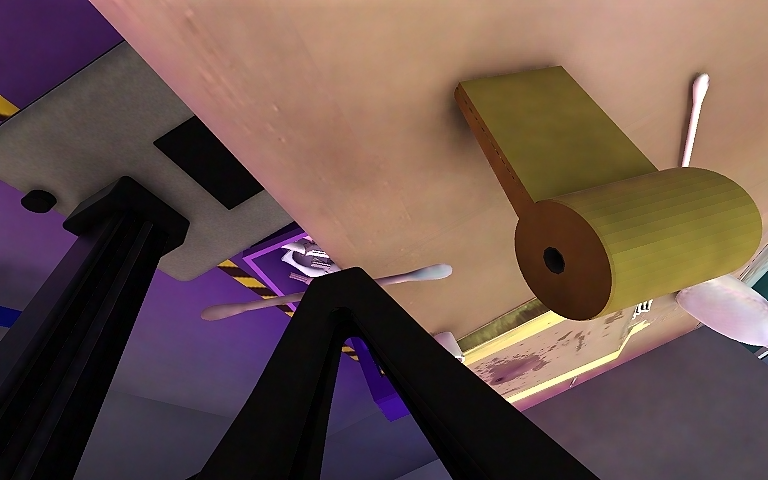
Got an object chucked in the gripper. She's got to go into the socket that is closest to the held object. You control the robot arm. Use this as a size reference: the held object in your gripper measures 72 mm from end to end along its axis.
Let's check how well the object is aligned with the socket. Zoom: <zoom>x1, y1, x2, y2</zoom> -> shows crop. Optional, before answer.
<zoom>340, 150, 610, 420</zoom>
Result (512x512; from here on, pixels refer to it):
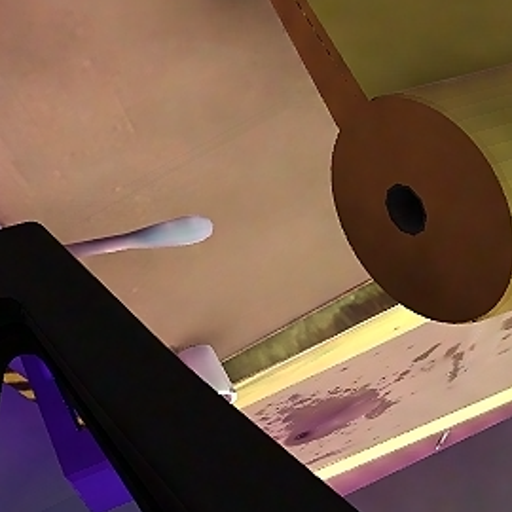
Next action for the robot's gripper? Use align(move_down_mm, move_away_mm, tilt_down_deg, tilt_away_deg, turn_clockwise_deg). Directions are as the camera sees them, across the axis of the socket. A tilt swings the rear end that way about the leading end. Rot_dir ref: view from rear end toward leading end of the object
align(4.8, -20.4, 5, -9, 0)
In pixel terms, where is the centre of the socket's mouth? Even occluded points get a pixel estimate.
[405, 209]
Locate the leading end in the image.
[213, 225]
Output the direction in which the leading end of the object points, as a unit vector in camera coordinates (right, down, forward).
[0.98, -0.18, -0.01]
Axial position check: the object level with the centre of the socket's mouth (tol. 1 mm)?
no
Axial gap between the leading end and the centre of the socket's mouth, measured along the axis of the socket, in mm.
15.1 mm
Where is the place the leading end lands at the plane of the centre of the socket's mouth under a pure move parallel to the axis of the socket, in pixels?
[303, 200]
